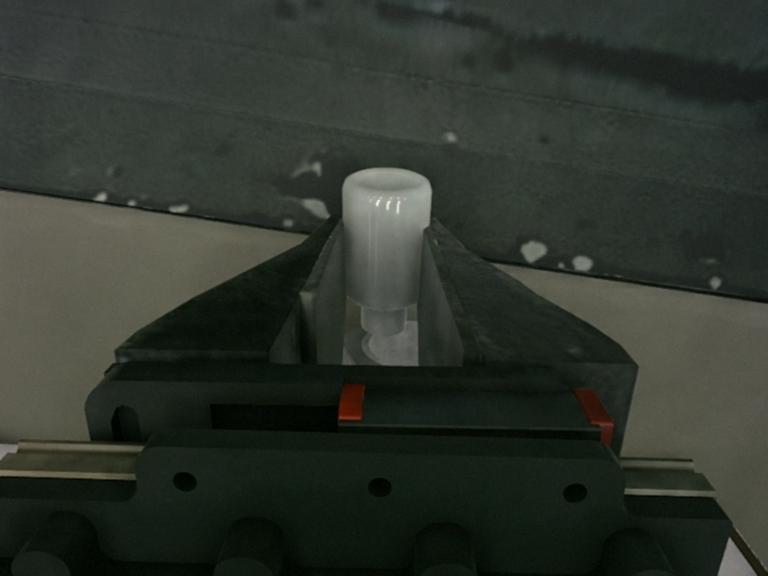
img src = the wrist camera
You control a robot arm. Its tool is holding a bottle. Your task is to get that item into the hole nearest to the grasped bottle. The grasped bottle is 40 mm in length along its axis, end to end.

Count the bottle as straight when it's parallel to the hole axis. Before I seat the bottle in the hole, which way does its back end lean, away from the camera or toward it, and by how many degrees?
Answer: Toward the camera, by 6 degrees.
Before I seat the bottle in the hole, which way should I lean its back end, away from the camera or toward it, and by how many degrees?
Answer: Away from the camera, by 6 degrees.
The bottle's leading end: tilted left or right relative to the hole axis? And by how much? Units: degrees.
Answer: left, 1°
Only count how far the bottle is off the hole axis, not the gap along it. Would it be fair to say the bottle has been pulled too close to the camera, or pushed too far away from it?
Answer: pulled
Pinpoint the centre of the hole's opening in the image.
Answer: (413, 344)
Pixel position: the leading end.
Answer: (383, 323)
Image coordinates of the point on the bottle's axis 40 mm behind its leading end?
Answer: (387, 179)
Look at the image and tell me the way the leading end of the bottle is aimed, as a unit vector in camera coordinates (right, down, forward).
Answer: [-0.02, 0.87, 0.50]
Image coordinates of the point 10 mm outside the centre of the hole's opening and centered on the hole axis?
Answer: (414, 311)
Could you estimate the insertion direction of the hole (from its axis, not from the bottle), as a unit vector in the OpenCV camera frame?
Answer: [-0.02, 0.91, 0.41]
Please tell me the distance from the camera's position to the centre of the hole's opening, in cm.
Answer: 16.1 cm
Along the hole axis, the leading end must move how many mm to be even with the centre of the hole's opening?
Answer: 7 mm
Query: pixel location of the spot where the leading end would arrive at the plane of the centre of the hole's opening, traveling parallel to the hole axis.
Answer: (383, 346)
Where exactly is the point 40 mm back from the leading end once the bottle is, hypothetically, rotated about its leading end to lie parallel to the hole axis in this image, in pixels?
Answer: (386, 174)
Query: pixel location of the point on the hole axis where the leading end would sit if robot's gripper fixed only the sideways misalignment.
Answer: (414, 321)
